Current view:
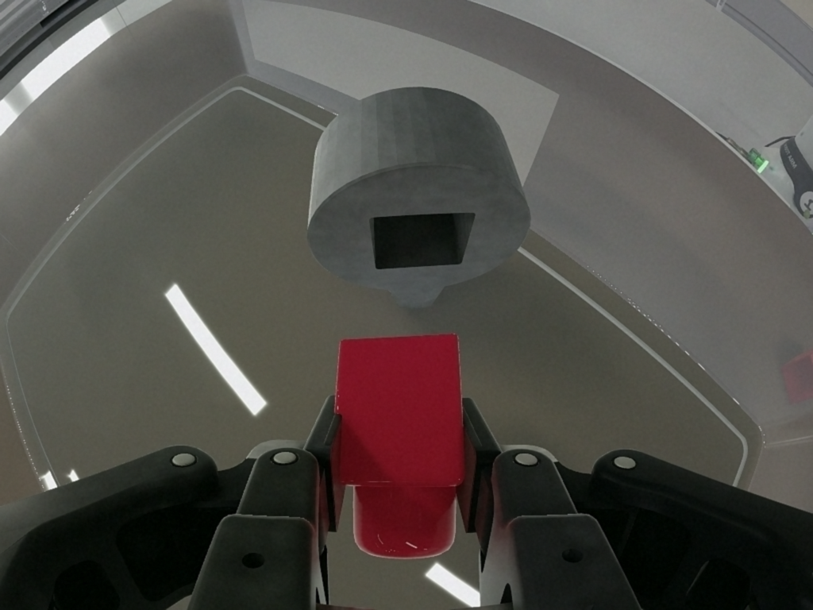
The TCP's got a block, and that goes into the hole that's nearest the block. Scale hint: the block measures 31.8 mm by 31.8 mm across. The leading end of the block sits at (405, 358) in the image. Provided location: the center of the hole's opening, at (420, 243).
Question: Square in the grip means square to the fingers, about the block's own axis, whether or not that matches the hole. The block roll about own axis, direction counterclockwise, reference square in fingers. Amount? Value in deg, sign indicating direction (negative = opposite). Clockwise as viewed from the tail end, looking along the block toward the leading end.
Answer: 10
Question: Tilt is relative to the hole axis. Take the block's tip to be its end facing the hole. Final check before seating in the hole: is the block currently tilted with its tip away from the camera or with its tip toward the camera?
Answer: It is tilted with its tip 7° away from the camera.
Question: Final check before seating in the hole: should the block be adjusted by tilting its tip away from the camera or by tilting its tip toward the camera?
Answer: It should be adjusted by tilting its tip 7° toward the camera.
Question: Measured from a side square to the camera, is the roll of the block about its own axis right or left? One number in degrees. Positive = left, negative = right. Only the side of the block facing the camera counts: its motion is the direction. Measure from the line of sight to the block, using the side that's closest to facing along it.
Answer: 8
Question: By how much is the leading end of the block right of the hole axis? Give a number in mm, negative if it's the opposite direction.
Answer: -8
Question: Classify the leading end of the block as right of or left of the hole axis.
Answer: Left
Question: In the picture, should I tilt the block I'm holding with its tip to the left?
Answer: Yes
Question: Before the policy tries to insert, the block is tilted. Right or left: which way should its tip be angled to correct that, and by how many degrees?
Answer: Left, 4 degrees
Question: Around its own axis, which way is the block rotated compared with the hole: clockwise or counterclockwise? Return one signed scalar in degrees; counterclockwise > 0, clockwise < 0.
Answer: 8
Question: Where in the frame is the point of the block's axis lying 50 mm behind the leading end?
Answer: (404, 529)
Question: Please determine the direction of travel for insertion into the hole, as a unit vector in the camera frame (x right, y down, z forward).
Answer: [-0.08, -0.92, 0.39]
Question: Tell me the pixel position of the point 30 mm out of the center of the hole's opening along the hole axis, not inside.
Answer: (430, 325)
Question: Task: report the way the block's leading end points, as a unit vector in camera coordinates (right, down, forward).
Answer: [0.00, -0.87, 0.50]
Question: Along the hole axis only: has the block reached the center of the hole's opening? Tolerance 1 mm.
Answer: No
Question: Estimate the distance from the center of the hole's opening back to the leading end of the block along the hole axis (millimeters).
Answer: 40 mm
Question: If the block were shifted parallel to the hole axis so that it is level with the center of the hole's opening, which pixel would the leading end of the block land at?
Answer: (396, 245)
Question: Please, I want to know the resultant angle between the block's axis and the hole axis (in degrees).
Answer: 8°
